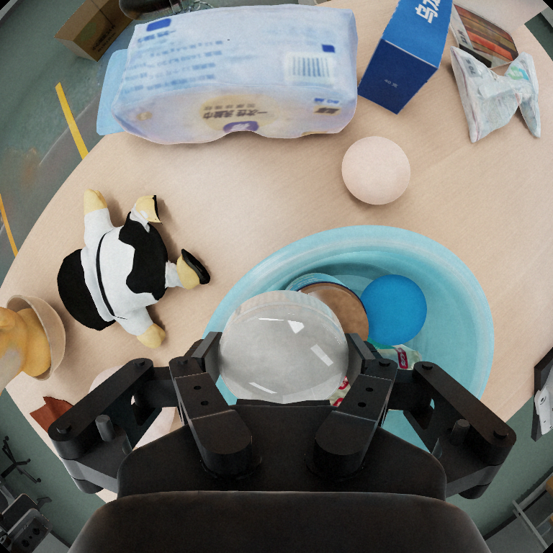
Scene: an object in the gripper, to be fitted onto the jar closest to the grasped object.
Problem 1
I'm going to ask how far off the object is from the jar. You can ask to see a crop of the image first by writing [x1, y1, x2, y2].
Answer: [120, 160, 440, 480]
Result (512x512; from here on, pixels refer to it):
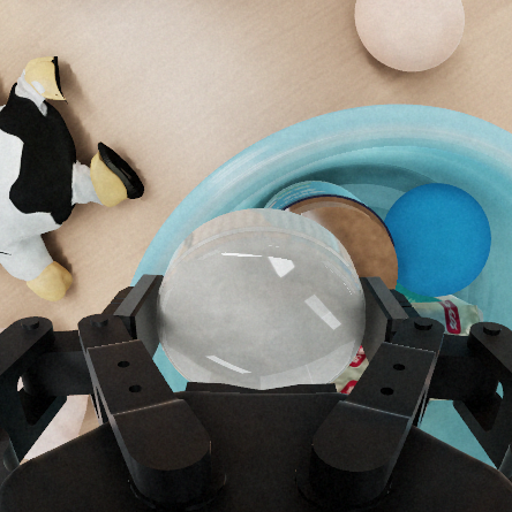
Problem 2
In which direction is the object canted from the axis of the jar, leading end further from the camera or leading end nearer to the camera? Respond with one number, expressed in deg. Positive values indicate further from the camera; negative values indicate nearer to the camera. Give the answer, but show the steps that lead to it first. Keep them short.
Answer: If it were straight, the object would be seen about 23° from end-on
It's seen about 34° from end-on
Its back end leans 34 - 23 = 11° further from the camera, so its leading end points nearer to the camera
Final answer: -11
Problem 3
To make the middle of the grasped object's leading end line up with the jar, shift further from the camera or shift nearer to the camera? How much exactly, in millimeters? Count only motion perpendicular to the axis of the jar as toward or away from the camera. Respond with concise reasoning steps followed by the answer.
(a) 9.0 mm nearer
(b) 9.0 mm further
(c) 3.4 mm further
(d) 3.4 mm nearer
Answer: Leading end at [261, 297], jar at [329, 277]
Gap along the axis ≈ 28.5 mm
Pushed straight on, it lands at [261, 271]
Its miss has a component of 19.6 px nearer to the camera
Scale that way ≈ 2.18 px/mm
Offset = 19.6 / 2.18 = 9.0 mm
Final answer: b
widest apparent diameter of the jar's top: 144 px
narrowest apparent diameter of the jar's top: 131 px
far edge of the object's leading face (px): [278, 365]
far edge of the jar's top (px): [339, 339]
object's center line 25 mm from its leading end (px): [260, 341]
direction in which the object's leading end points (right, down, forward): [0.02, -0.33, 0.94]
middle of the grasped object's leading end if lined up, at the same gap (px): [339, 303]
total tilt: 11°
